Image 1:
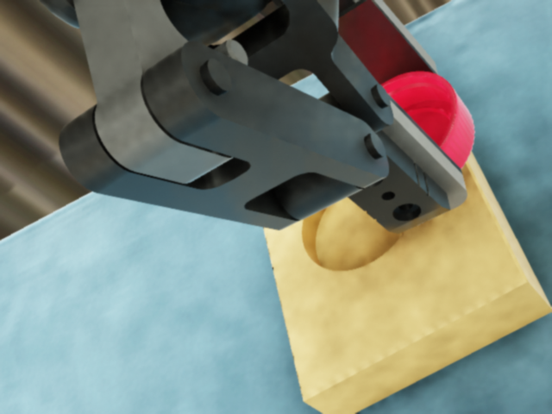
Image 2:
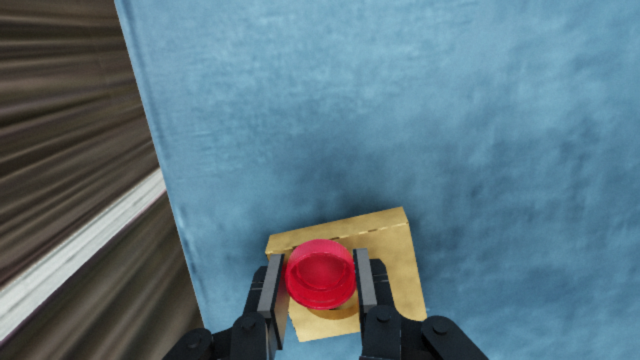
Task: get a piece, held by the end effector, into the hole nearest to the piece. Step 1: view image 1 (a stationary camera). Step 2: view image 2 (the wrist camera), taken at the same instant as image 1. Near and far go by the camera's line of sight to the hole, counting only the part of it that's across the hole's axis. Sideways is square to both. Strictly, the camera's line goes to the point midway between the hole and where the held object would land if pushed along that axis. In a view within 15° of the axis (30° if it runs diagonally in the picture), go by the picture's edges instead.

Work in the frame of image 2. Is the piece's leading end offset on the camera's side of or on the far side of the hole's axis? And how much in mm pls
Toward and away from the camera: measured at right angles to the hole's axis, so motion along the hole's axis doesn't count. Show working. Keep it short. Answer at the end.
Image 2: leading end at [321, 265], hole at [334, 293]
Image 1: leading end at [419, 150], hole at [356, 212]
Let g be the gap along the axis, d the offset away from image 2's camera, and s the offset to the right in image 2
s ≈ -6.7 mm
In image 2 it looks -12.9 mm out along the axis: 0.65 g + 0.76 d + 0.02 s = -12.9
In image 1 it looks -22.9 mm across the axis (down is positive): 0.82 d + 0.58 s = -22.9
Solving: g = 7.5 mm, d = -23.2 mm
Final answer: Camera's side, 23.2 mm
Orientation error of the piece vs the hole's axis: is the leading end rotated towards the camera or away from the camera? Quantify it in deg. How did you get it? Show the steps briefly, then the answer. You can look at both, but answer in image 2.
If it were straight, the piece would be seen about 37° from end-on
It's seen about 37° from end-on
Its back end leans 37 - 37 = 0°
Final answer: 0 degrees
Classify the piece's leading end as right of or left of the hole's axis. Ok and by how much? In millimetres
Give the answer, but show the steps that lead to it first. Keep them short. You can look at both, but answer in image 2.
Leading end at [321, 265], hole at [334, 293]
Gap along the axis ≈ 7.4 mm
Pushed straight in, it lands at [321, 256]
Its miss has a component of 13.1 px left
Scale that way ≈ 1.95 px/mm
Offset = 13.1 / 1.95 = 6.7 mm
Final answer: Left, 6.7 mm
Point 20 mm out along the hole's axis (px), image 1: [317, 174]
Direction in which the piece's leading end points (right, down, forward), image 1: [0.58, 0.47, 0.66]
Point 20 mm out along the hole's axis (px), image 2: [334, 322]
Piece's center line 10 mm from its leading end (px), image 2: [320, 279]
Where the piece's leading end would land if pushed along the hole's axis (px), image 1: [431, 165]
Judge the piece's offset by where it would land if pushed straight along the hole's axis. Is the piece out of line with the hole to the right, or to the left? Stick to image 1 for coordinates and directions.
right
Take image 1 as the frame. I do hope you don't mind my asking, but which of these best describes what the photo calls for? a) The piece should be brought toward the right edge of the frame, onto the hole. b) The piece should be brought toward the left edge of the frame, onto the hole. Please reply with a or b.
b
